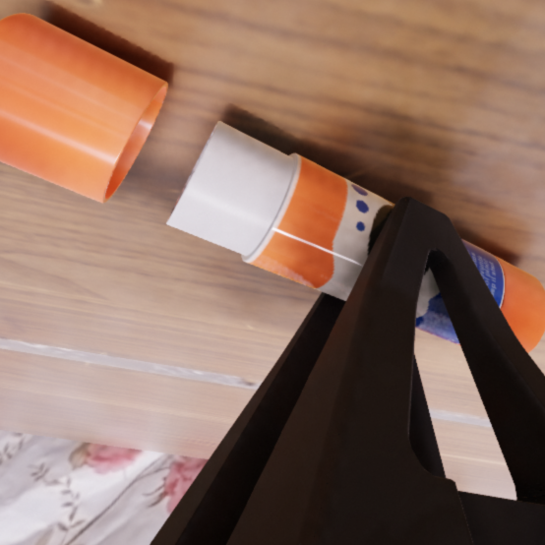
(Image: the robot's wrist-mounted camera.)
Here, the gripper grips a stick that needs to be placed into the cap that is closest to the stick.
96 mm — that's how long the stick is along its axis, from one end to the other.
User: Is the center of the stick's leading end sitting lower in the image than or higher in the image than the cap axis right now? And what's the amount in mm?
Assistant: 0.7 mm lower
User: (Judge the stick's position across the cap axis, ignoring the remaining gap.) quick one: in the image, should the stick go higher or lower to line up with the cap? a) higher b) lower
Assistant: a
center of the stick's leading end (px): [192, 171]
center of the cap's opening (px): [137, 142]
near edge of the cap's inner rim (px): [129, 138]
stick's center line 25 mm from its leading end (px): [297, 218]
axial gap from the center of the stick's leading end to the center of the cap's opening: 11.8 mm
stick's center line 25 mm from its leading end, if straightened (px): [297, 218]
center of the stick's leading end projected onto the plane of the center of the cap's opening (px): [135, 145]
